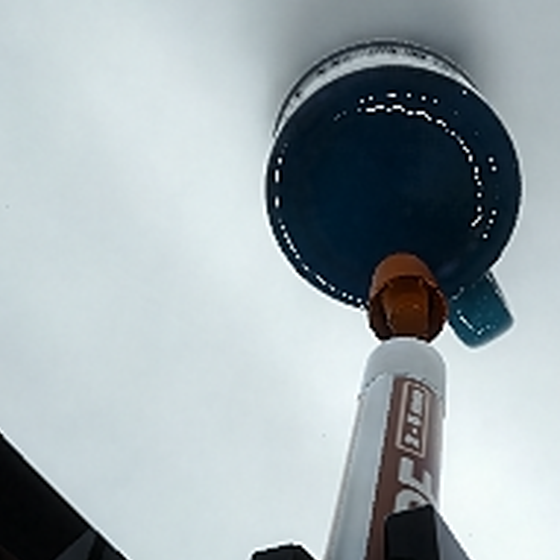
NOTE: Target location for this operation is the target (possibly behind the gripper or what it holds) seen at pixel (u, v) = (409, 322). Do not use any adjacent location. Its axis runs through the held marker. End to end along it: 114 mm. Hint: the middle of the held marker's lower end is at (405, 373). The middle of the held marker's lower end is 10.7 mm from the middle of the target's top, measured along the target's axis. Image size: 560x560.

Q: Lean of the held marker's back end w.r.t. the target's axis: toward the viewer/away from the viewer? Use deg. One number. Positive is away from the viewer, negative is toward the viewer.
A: +1
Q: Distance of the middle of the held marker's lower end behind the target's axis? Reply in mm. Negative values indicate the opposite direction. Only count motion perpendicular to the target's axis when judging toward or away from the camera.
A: +7.2
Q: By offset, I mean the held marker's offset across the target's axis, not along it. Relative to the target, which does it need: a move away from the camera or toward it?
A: toward
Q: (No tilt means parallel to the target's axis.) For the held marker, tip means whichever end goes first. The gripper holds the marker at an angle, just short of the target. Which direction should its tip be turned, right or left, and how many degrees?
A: Left, 8 degrees
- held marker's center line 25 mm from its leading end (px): (397, 435)
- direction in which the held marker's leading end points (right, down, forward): [0.09, -0.52, 0.85]
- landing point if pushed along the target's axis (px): (402, 352)
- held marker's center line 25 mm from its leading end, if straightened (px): (414, 431)
